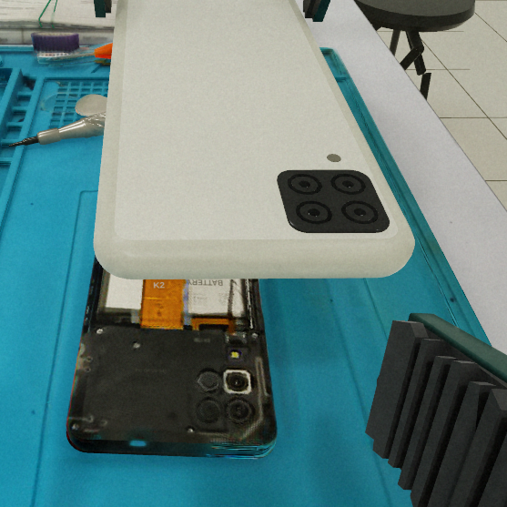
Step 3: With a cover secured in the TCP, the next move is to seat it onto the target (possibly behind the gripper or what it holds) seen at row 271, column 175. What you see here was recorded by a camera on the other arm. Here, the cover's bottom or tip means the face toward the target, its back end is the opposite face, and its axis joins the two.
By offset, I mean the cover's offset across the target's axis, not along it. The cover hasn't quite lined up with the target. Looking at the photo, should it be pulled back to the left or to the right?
It should be pulled back to the left.

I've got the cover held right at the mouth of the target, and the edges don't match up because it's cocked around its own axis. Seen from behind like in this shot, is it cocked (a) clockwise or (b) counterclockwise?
b

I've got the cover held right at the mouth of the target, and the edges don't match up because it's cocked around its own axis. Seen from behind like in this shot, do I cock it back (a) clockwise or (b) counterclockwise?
a

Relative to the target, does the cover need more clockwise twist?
Yes.

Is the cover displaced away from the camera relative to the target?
Yes

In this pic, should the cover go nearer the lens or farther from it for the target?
Nearer

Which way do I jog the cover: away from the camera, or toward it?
toward
